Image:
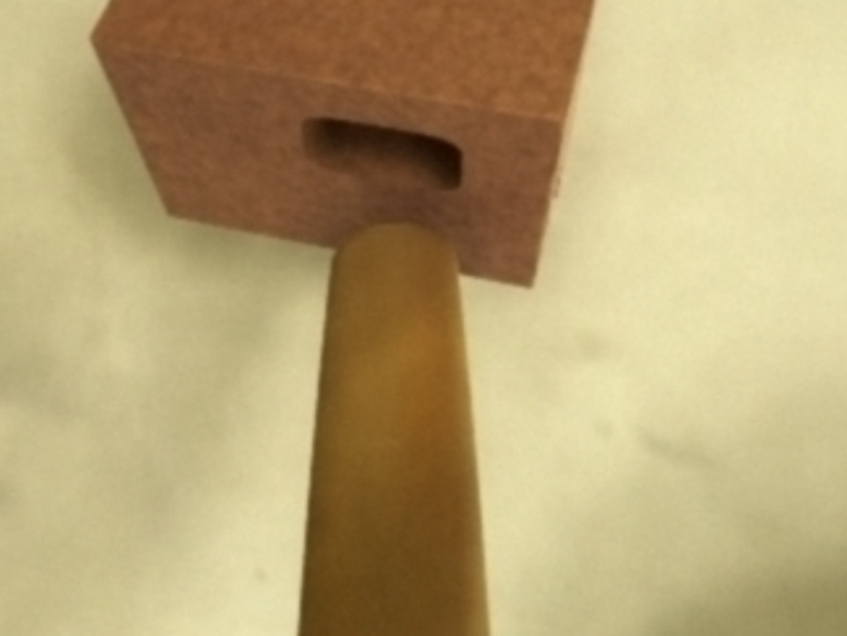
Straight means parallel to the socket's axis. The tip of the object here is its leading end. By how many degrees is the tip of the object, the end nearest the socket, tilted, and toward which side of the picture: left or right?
11.8° to the left
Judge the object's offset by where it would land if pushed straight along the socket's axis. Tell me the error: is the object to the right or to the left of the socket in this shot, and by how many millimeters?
To the right, 6.5 millimeters
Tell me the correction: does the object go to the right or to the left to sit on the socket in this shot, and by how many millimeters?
To the left, 6.5 millimeters
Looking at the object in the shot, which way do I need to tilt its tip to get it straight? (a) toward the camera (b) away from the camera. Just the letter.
a
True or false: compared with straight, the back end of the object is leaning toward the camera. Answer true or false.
true
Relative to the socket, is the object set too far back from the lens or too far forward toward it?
Too far back from the lens, 11.6 mm.
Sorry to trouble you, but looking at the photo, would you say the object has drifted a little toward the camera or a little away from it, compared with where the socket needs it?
away
